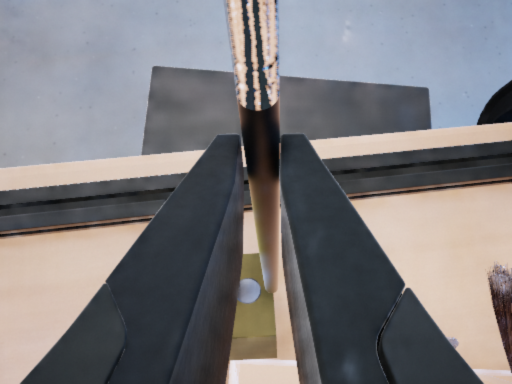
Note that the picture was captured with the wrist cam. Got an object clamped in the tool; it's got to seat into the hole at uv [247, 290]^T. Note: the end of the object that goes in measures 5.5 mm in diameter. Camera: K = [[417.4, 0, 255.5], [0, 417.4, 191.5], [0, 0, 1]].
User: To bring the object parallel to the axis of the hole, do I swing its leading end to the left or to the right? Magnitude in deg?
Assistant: Left, 1°
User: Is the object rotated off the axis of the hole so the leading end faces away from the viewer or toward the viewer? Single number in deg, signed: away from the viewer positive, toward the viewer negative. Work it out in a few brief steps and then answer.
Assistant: Leading end at (271, 287)
50 mm back along its center line: (268, 236)
If it were straight, that would be at (268, 223)
The difference has a component of 12.7 px toward the viewer
At about 3.55 px/mm, that's 12.7 / 3.55 = 3.6 mm
Its back end leans asin(3.6 / 50) = 4° that way, so its leading end points away from the viewer
Answer: 4
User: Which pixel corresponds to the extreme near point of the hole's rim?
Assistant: (249, 302)
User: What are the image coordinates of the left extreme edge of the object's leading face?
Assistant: (265, 288)
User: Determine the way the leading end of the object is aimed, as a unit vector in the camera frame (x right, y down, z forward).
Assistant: [0.05, 0.46, 0.89]
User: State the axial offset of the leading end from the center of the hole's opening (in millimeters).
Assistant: 2.1 mm
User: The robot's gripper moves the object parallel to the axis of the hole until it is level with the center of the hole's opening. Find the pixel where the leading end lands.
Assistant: (271, 289)
